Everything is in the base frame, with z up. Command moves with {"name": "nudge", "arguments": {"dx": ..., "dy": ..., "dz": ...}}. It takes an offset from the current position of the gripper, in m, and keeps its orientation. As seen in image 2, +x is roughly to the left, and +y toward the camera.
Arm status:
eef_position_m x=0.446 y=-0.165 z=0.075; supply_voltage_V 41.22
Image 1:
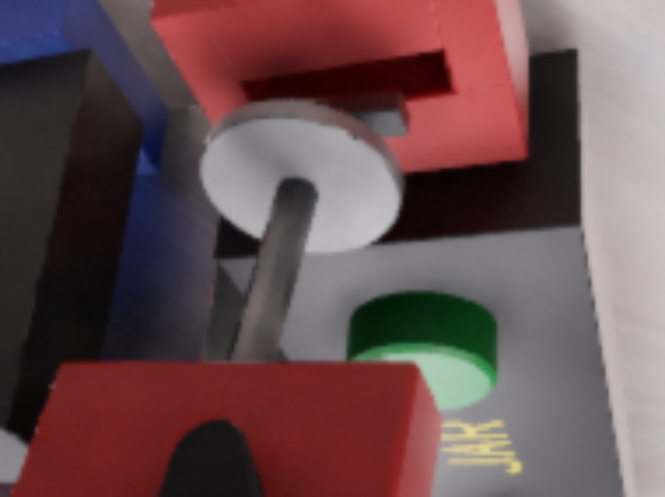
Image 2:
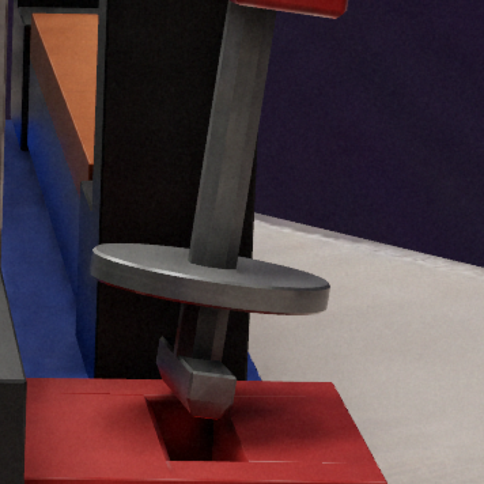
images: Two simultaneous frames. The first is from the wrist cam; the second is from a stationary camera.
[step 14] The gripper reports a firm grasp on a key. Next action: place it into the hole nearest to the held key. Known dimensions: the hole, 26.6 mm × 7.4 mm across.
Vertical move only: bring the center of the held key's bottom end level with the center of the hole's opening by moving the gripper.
{"name": "nudge", "arguments": {"dx": 0.000, "dy": 0.000, "dz": -0.002}}
